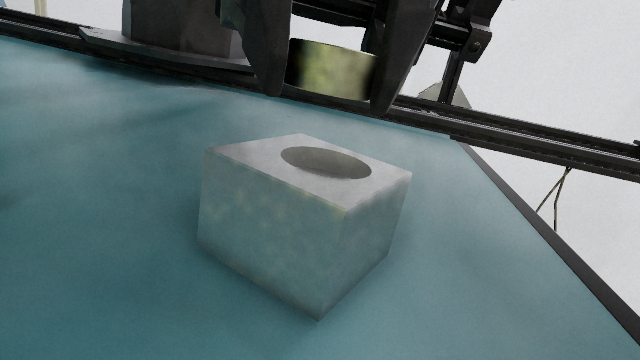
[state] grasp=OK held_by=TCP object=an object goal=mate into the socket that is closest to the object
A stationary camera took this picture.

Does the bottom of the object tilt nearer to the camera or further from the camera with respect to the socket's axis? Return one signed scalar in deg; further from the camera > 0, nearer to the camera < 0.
-2

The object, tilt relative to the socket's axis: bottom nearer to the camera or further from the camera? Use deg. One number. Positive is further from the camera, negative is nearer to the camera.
-2

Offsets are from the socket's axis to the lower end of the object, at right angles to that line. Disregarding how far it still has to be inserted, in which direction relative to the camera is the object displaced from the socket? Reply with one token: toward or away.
away

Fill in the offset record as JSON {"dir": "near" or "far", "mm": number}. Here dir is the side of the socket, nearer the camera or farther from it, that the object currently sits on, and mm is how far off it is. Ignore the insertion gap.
{"dir": "far", "mm": 3.5}

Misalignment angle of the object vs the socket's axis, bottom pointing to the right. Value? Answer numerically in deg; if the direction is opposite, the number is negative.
0
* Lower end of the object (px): (325, 91)
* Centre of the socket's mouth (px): (326, 161)
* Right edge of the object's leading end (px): (368, 100)
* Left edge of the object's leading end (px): (282, 82)
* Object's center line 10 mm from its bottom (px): (333, 55)
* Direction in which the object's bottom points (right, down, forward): [-0.20, 0.93, 0.30]
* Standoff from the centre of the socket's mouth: 19.3 mm
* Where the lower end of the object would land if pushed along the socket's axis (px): (313, 155)
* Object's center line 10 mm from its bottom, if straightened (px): (333, 55)
